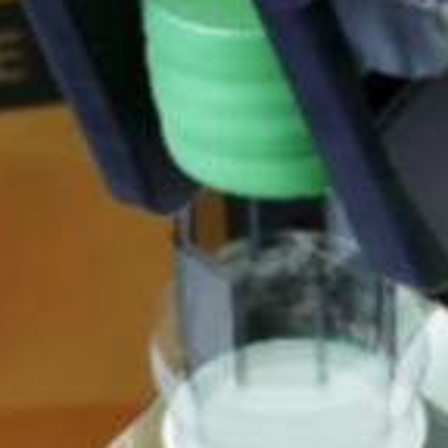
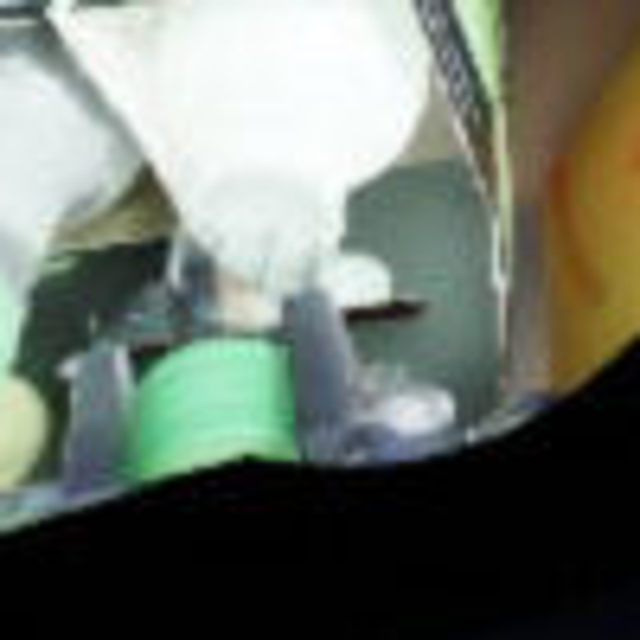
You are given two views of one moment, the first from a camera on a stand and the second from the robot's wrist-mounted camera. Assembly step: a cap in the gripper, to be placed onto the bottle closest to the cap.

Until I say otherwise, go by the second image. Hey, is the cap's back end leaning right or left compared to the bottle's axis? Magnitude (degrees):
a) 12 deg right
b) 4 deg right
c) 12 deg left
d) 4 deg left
a
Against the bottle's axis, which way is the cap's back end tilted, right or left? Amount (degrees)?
right, 12 deg
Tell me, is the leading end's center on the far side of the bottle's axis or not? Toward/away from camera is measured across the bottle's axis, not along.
yes
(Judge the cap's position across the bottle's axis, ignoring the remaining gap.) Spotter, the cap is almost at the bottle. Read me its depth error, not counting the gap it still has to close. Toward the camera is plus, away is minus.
-2.7 mm
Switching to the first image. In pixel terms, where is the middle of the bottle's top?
(283, 213)
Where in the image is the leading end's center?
(306, 127)
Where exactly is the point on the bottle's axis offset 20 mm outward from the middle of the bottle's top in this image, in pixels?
(274, 46)
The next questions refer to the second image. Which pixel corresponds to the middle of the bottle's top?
(239, 339)
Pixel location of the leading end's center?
(227, 398)
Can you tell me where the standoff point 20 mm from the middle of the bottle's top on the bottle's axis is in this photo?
(217, 443)
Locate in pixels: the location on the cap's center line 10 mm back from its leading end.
(232, 452)
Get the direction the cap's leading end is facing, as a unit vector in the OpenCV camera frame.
[-0.05, -0.52, 0.86]
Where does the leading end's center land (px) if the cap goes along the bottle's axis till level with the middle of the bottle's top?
(236, 352)
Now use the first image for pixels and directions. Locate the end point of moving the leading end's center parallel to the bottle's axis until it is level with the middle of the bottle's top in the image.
(309, 203)
